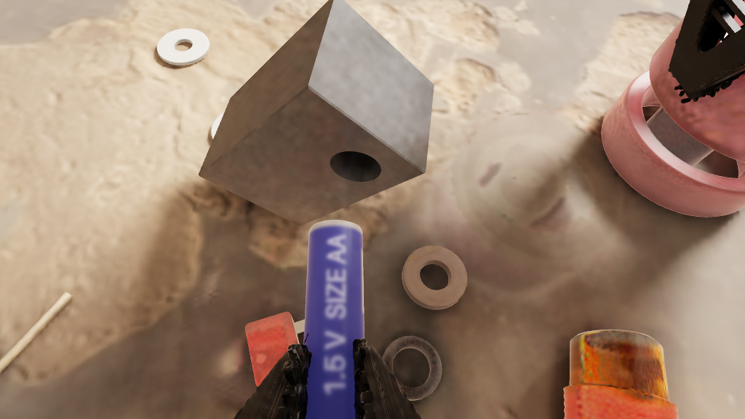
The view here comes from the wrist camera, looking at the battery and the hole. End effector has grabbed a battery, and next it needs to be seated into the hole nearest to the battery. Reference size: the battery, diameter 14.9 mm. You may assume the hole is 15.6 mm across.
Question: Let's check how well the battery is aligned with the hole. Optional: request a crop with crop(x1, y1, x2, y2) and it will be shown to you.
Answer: crop(70, 19, 470, 419)
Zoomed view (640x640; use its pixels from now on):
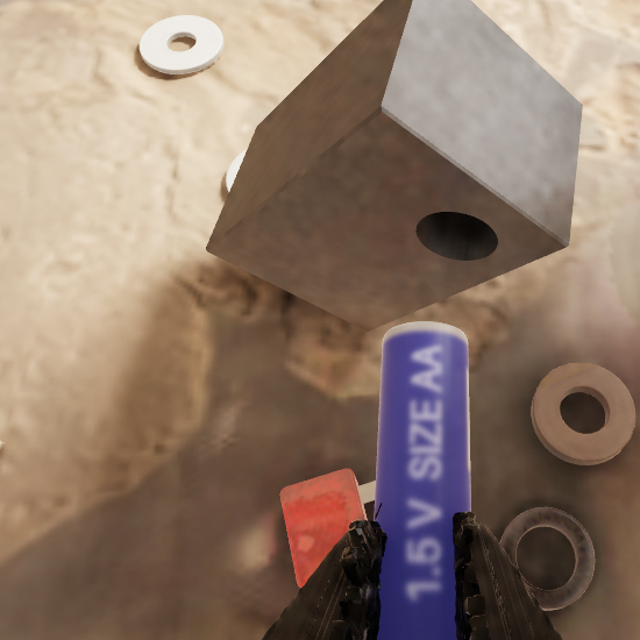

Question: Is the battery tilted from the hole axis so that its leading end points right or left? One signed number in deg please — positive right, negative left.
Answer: -9.9

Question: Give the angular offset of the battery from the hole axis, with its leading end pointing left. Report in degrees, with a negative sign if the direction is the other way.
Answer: 9.9

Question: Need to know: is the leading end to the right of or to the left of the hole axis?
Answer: Left

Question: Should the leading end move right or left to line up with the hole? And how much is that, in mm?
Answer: Right, 2 mm

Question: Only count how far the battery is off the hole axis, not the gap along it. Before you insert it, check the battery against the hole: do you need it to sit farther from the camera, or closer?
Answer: Closer

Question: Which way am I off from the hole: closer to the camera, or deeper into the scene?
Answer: Deeper into the scene.
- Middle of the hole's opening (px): [456, 237]
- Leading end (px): [425, 331]
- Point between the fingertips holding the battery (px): [418, 554]
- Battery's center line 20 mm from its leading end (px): [423, 441]
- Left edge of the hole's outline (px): [416, 228]
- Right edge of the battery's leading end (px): [463, 332]
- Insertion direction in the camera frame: [0.14, -0.86, 0.48]
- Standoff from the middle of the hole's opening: 19 mm
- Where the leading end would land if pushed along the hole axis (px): [444, 240]
